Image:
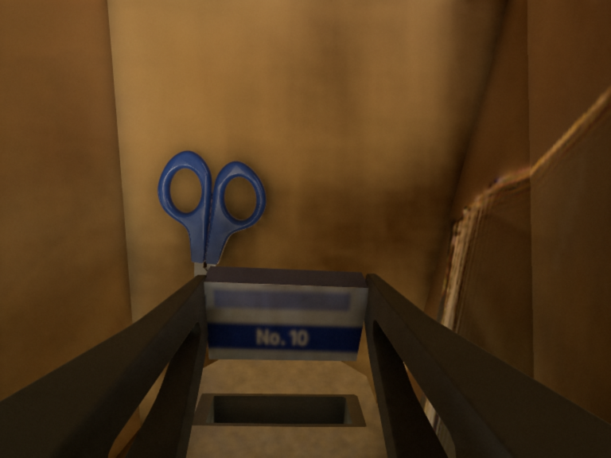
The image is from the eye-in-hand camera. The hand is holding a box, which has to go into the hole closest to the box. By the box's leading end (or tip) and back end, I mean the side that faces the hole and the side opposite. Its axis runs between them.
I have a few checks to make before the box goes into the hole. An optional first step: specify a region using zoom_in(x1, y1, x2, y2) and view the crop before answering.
zoom_in(170, 150, 470, 450)
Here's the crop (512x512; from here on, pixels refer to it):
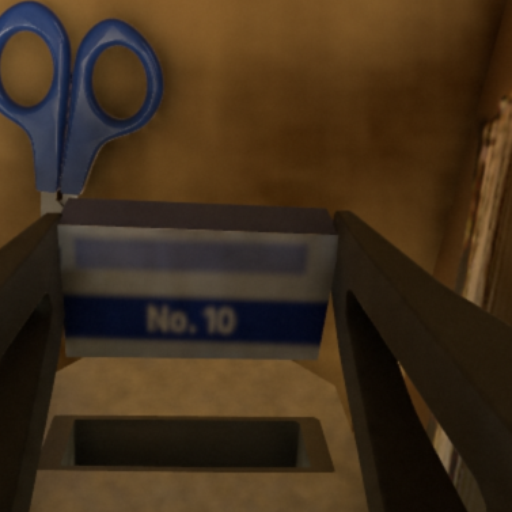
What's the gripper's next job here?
Tilt the box's back end 4° away from the camera, pivoting on its leading end. Shift the box 3.2 mm away from the camera. Then slide it straight in.
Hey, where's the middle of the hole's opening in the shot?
(187, 442)
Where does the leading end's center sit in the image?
(194, 339)
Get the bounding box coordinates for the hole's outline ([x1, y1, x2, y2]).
[59, 419, 310, 467]
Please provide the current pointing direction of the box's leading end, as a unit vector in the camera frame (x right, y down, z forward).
[-0.06, 0.96, 0.27]
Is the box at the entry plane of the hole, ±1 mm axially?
No
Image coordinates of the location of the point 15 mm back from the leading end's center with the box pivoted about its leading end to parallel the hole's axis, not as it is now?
(197, 270)
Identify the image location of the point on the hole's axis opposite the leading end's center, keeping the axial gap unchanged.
(192, 331)
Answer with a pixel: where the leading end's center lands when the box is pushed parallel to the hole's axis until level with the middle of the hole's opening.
(189, 452)
